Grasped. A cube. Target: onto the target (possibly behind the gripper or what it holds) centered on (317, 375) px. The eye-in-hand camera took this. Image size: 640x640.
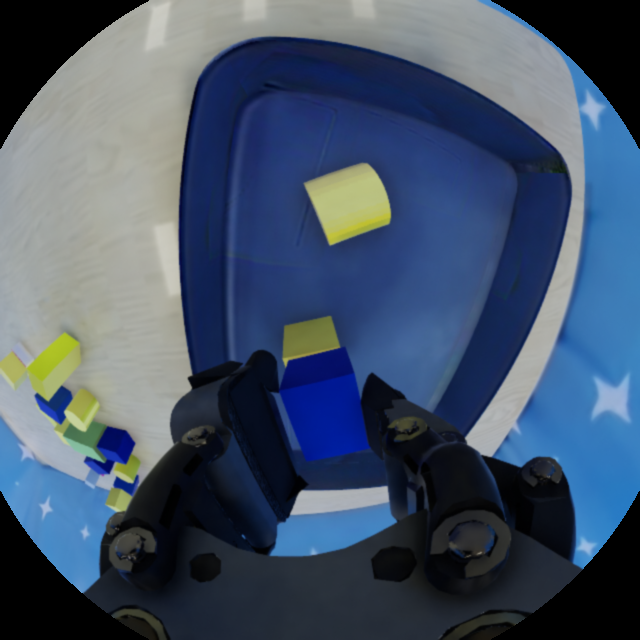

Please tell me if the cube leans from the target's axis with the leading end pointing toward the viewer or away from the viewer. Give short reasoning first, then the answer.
If it were straight, the cube would be seen about 44° from end-on
It's seen about 27° from end-on
Its tail end leans 44 - 27 = 17° toward the viewer, so its leading end points away from the viewer
=> away
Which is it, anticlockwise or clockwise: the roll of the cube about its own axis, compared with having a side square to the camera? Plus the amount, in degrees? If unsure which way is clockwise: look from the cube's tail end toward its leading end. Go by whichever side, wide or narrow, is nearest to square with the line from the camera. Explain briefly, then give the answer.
Across its leading end, its midline runs from x=298, y=393 to x=353, y=380
Square to the camera, that would run from x=297, y=388 to x=353, y=384
So it's rolled about 10° anticlockwise
=> 10° anticlockwise
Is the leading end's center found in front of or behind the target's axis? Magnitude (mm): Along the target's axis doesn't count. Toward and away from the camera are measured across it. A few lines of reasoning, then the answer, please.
Leading end at x=325, y=386, target at x=317, y=375
Gap along the axis ≈ 6.6 mm
Pushed straight on, it lands at x=324, y=378
Its miss has a component of 3.7 px away from the viewer
Scale that way ≈ 1.51 px/mm
Offset = 3.7 / 1.51 = 2.5 mm
=> 2.5 mm behind
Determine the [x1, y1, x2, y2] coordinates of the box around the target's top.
[282, 346, 348, 399]
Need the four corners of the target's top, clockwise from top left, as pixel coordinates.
x=282, y=358, x=340, y=346, x=348, y=389, x=297, y=399
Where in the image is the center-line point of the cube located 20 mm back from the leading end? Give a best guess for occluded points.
x=327, y=408
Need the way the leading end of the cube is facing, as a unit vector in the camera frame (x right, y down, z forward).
[-0.01, -0.20, 0.98]
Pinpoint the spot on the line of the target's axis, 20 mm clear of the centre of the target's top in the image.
x=320, y=404
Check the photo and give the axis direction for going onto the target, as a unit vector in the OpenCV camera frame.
[-0.08, -0.46, 0.88]
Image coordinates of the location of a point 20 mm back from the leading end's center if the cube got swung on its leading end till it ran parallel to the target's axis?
x=330, y=418
